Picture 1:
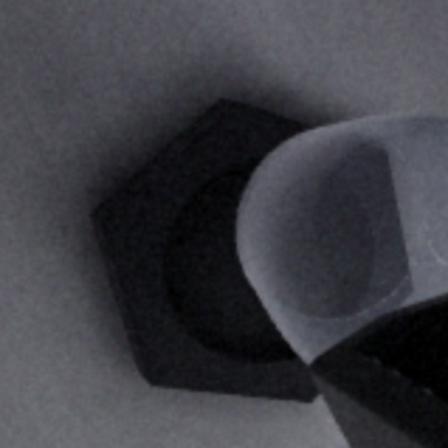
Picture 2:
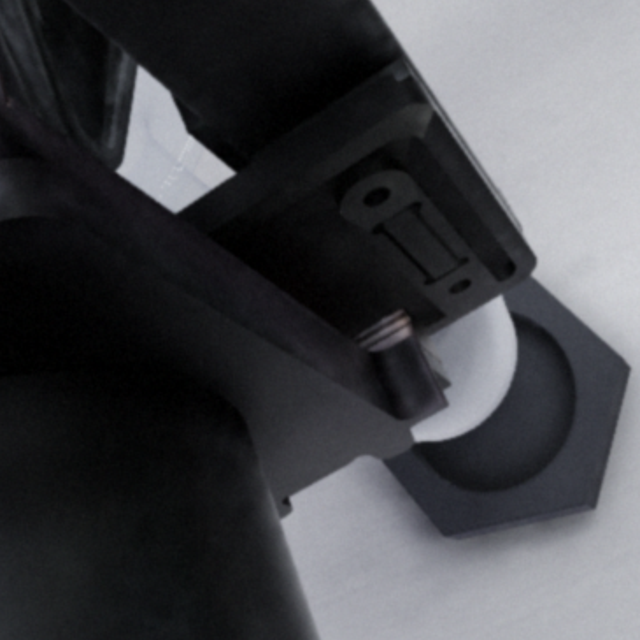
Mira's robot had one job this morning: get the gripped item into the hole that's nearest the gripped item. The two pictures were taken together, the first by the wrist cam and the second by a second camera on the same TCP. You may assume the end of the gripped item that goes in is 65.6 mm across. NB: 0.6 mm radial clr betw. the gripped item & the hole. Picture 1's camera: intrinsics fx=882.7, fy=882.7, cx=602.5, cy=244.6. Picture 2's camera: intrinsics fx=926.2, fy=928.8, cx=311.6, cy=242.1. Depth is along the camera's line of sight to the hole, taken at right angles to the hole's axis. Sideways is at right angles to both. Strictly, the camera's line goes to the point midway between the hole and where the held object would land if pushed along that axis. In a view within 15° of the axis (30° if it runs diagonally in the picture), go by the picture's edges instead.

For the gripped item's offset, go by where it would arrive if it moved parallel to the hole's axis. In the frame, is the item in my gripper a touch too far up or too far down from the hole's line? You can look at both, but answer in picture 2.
up
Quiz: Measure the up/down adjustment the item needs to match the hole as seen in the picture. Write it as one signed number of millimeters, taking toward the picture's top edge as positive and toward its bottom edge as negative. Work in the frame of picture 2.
-13.8 mm
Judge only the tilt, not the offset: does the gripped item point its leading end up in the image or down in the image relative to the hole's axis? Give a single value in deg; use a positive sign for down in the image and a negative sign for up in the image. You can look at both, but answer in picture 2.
0
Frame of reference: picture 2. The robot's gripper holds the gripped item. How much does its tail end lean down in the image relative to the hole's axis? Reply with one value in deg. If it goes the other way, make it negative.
0
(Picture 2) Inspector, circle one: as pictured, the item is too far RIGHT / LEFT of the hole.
Left
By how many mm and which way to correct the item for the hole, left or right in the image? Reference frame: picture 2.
12.6 mm right
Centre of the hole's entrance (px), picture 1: [277, 261]
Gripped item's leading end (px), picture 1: [338, 226]
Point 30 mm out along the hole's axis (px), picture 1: [315, 281]
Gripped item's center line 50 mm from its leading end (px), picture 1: [416, 258]
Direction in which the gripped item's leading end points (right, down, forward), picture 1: [-0.64, -0.19, 0.74]
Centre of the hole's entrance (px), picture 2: [483, 397]
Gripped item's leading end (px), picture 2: [432, 353]
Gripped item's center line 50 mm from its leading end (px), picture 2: [377, 317]
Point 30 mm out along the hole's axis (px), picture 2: [455, 379]
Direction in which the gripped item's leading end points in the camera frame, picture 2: [0.46, 0.33, 0.82]
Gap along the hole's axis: 16.3 mm
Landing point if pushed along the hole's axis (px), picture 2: [448, 364]
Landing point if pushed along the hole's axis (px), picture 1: [317, 217]
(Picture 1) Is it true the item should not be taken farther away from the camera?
Yes
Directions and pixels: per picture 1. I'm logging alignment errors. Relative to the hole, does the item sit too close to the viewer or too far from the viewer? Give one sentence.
It sits too far from the viewer.
